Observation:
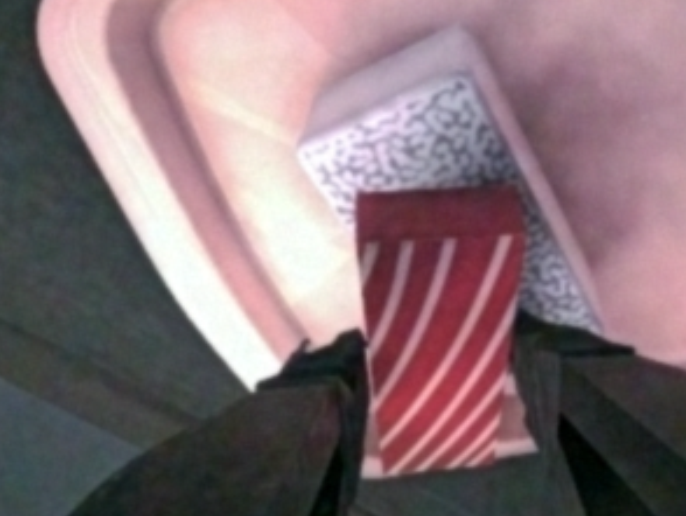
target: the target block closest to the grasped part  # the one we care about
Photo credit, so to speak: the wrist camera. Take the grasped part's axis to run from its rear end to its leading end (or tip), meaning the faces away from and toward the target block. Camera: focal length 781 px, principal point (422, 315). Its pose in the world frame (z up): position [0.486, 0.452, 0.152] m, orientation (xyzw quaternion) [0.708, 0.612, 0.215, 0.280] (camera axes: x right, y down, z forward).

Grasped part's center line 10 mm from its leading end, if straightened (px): (433, 366)
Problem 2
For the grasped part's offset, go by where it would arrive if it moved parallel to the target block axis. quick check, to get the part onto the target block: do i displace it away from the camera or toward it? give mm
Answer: toward the camera, 5.3 mm
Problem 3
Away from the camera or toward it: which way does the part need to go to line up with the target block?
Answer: toward
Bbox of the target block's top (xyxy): [285, 66, 610, 396]
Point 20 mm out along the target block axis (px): (462, 326)
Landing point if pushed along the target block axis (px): (436, 279)
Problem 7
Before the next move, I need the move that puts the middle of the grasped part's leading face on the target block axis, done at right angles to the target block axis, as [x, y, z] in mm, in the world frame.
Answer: [-4.5, 5.8, 0.0]
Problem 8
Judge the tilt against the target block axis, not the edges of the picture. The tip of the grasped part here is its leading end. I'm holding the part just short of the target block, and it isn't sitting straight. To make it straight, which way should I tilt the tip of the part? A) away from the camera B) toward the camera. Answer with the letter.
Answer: A
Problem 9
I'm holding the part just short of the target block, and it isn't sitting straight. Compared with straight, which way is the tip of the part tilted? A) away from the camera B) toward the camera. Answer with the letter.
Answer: B
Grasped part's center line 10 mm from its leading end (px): (438, 373)
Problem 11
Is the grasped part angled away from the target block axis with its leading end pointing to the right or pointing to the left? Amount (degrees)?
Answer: Left, 5°
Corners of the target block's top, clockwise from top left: (285, 154), (467, 66), (610, 346), (458, 396)
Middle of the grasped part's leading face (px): (435, 328)
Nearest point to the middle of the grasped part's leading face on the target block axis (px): (462, 308)
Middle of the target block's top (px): (462, 259)
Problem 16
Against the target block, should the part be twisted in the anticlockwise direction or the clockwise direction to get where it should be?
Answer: anticlockwise
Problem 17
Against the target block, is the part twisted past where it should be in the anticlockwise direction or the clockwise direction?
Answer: clockwise
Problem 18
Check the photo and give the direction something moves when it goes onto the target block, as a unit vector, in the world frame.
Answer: [0.00, 0.00, -1.00]
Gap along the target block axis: 15.1 mm
